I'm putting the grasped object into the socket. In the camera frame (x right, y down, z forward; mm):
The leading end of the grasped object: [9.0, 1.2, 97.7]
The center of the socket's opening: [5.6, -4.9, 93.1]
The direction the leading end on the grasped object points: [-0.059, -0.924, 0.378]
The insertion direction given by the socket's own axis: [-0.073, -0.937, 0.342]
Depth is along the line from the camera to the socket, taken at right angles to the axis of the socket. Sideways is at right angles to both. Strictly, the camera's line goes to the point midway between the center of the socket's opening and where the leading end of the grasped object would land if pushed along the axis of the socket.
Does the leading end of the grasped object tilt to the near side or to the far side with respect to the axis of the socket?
far side
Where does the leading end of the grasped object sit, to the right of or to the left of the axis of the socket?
right
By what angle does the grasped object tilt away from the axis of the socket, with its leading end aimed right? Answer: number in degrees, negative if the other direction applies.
1
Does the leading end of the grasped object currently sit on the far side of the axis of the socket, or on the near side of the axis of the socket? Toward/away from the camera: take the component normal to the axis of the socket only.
far side
